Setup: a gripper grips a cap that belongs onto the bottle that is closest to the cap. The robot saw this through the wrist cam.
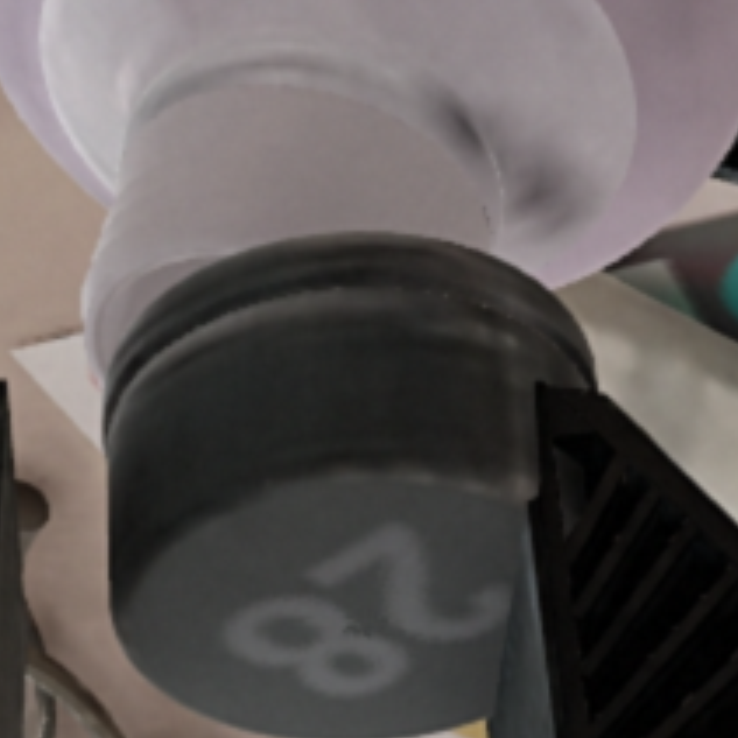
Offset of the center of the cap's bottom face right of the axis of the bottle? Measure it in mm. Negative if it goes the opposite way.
+5.7
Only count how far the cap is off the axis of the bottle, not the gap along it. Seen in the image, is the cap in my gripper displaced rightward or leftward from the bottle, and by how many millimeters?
Rightward, 5.7 mm
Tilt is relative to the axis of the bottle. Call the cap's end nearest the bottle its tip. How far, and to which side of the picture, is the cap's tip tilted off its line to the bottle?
13° to the left
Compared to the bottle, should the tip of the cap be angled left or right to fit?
Right.
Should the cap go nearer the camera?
No
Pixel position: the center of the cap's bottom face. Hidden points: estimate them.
(351, 393)
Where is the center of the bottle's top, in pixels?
(264, 371)
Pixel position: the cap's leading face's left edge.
(103, 375)
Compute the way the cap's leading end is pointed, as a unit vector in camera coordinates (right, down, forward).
[-0.08, -0.79, 0.61]
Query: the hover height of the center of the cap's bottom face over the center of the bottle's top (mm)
3.9 mm
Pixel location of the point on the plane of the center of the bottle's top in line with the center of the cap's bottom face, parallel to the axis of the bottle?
(361, 347)
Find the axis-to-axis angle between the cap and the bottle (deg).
13 deg
